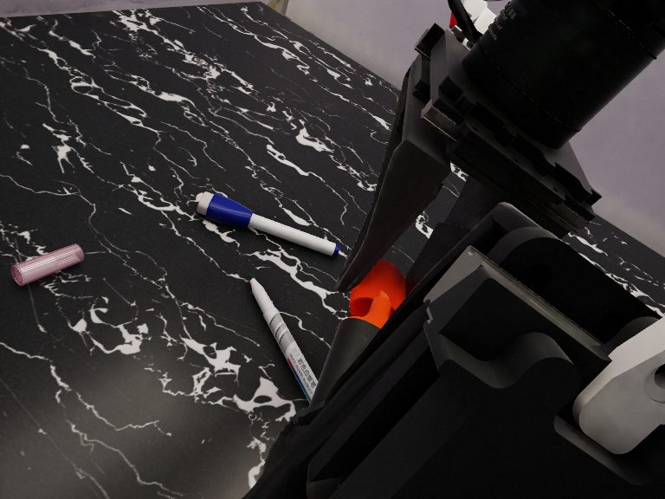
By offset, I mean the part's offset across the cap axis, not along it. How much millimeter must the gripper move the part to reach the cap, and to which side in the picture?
2.5 mm to the left
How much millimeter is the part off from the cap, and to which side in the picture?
2.5 mm to the right
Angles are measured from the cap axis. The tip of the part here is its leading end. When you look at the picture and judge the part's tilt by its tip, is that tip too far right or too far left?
The tip is too far right.
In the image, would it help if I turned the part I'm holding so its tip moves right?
No
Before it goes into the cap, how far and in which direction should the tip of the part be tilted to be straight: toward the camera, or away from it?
4° away from the camera
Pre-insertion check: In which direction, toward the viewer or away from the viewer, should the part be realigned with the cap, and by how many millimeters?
Away from the viewer, 15.6 mm
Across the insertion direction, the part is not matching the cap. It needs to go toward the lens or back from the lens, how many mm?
Back from the lens, 15.6 mm.
